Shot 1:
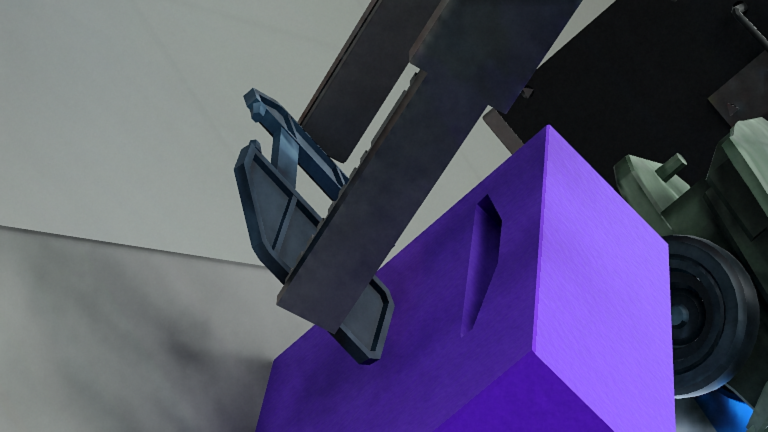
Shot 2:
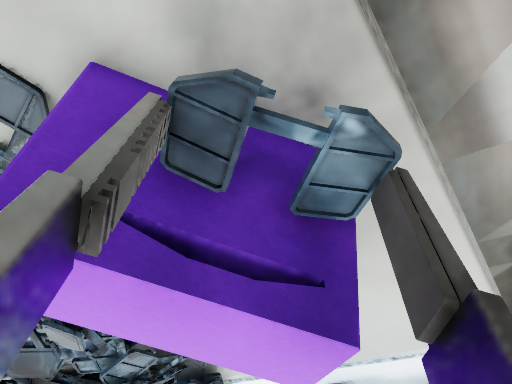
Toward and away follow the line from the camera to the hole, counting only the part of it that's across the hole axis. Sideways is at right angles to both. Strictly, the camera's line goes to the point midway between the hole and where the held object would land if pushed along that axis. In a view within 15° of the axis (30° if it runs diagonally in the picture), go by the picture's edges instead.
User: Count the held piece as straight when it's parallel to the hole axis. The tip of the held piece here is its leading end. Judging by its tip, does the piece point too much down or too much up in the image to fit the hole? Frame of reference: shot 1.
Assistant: down
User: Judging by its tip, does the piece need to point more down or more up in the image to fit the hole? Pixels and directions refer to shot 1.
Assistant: up
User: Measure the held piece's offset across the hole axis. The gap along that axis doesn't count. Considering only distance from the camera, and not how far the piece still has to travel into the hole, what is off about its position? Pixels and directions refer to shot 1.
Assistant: It is too far from the camera
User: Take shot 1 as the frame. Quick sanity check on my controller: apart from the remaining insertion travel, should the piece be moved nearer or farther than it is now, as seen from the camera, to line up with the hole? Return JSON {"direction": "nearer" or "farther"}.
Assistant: {"direction": "nearer"}
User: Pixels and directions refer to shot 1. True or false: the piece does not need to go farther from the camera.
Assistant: True
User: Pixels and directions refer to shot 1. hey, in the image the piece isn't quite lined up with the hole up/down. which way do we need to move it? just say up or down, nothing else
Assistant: up
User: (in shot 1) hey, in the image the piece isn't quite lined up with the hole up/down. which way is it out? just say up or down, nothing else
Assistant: down
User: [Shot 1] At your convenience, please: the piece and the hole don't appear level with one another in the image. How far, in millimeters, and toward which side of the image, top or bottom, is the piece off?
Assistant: Toward the bottom, 18.0 mm
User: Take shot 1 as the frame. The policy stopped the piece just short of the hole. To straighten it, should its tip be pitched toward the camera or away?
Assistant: Its tip should be pitched toward the camera.
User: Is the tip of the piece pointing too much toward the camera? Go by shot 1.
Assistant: No
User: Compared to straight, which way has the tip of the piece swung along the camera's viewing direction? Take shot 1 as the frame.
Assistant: Away from the camera
